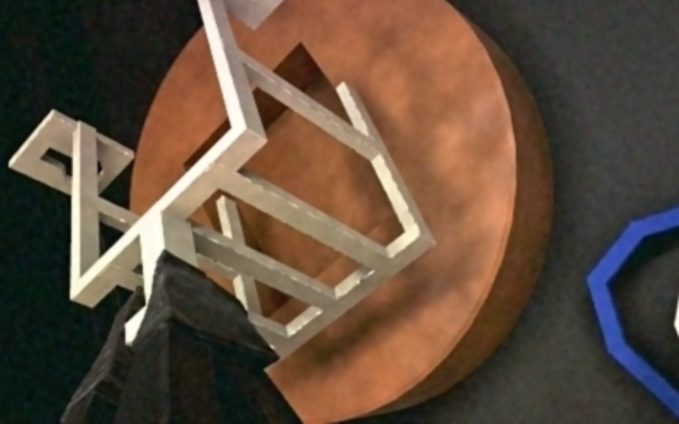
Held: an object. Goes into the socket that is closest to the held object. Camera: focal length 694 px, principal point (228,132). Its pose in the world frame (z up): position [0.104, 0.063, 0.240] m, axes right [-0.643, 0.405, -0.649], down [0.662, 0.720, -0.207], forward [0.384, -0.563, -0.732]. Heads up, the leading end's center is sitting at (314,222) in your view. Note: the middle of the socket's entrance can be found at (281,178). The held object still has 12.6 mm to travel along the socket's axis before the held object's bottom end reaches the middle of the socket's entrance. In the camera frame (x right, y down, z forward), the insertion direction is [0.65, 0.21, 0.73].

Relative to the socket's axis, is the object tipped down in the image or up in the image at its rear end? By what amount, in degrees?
13° up
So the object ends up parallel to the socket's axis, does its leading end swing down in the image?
no
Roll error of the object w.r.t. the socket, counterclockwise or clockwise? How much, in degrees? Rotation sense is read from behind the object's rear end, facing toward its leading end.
1° clockwise
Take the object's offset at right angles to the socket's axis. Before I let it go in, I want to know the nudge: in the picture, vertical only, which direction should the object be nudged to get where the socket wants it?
Up
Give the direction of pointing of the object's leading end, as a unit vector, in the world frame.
[0.01, 0.33, -0.95]
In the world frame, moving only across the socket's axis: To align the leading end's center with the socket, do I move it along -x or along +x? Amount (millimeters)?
8.1 mm +x
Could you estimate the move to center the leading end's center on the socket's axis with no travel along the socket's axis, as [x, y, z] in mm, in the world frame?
[8.1, -28.7, 0.0]
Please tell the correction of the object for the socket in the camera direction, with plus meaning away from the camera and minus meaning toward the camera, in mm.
+27.1 mm
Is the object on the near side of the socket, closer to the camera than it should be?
Yes
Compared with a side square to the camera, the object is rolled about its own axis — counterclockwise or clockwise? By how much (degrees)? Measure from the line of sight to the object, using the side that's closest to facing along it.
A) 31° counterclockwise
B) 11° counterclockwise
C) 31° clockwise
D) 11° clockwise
C
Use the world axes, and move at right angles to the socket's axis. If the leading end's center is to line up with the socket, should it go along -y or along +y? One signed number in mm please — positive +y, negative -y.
-28.7
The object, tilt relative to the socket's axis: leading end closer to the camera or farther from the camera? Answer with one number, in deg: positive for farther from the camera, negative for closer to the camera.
-14
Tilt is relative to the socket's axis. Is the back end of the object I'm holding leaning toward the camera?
No.
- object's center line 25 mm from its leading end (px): (260,193)
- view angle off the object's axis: 49°
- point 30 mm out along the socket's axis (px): (228,164)
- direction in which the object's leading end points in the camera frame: [0.74, 0.44, 0.51]
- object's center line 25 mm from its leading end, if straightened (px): (268,213)
